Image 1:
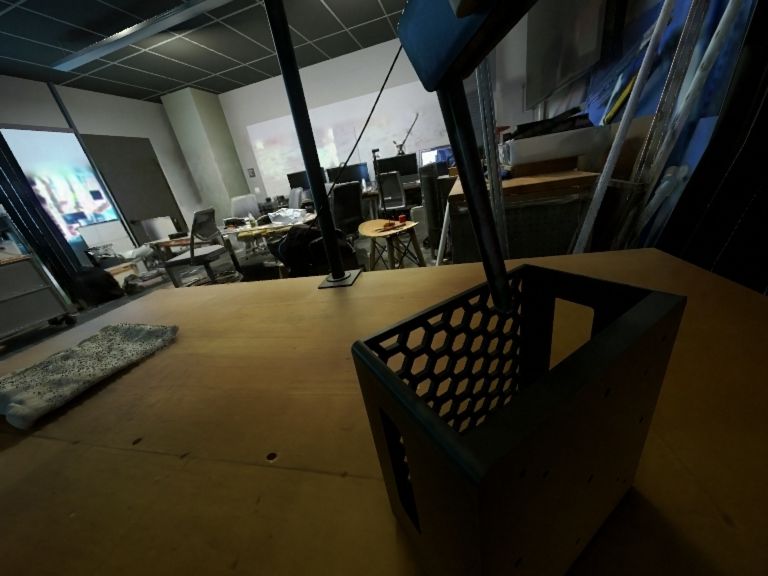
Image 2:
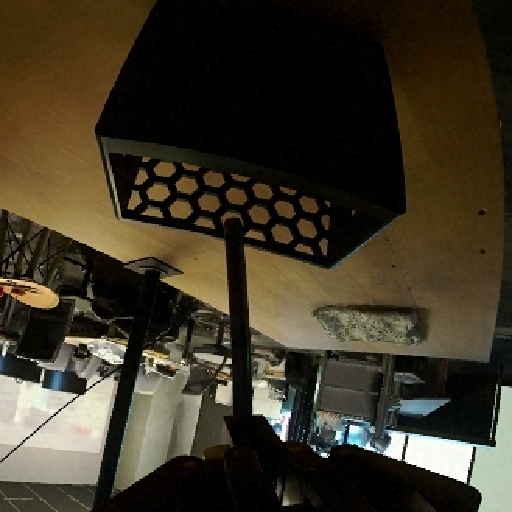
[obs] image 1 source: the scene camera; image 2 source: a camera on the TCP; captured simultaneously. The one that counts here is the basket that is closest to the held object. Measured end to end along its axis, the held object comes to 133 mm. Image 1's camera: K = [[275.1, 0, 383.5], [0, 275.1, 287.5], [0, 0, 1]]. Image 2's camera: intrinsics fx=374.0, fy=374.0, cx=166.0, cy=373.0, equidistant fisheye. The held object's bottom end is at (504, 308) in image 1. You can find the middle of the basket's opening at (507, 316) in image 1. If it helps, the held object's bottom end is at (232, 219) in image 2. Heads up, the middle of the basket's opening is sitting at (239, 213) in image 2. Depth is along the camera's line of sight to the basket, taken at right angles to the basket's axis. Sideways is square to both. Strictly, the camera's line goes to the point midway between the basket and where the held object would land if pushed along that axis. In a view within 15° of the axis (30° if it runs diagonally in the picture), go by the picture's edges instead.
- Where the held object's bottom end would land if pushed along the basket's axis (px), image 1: (504, 312)
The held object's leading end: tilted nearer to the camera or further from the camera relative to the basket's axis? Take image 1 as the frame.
Further
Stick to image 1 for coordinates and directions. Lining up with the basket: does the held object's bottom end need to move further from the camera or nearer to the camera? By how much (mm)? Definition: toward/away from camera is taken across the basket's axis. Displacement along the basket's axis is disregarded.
4.1 mm nearer
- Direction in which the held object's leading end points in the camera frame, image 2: [-0.03, -1.00, 0.02]
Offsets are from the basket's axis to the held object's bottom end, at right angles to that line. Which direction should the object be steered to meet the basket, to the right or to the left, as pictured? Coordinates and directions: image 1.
It should be steered to the right.
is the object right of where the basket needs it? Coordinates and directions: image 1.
no
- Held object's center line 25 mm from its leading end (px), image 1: (493, 263)
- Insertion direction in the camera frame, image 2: [0.21, -0.98, 0.07]
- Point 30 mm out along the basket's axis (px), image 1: (508, 256)
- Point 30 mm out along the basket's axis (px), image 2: (229, 268)
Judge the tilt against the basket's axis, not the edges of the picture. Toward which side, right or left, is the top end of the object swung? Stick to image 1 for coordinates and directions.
left
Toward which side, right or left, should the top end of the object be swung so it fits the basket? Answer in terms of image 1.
right
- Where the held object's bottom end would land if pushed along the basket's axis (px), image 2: (233, 215)
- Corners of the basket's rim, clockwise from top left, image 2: (107, 151), (385, 222), (328, 267), (121, 218)
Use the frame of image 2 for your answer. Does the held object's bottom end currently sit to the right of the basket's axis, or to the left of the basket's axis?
Left
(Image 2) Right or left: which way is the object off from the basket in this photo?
It's off to the left.
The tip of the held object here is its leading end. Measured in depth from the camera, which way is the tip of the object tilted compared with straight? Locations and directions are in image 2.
Toward the camera
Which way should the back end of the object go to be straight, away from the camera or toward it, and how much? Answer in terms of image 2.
Toward the camera, 4 degrees.
